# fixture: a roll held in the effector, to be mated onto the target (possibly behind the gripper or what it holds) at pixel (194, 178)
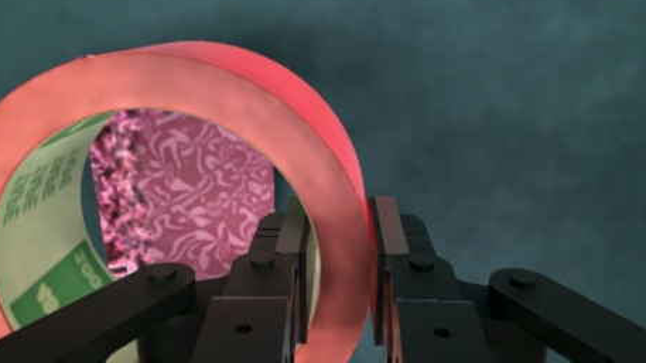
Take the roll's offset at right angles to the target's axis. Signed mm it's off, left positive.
-10.3 mm
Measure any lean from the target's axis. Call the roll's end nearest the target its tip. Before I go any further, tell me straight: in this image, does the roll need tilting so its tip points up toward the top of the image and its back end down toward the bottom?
Yes
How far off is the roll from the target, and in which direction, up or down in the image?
2.0 mm up
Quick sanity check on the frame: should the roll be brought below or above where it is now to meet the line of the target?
Below
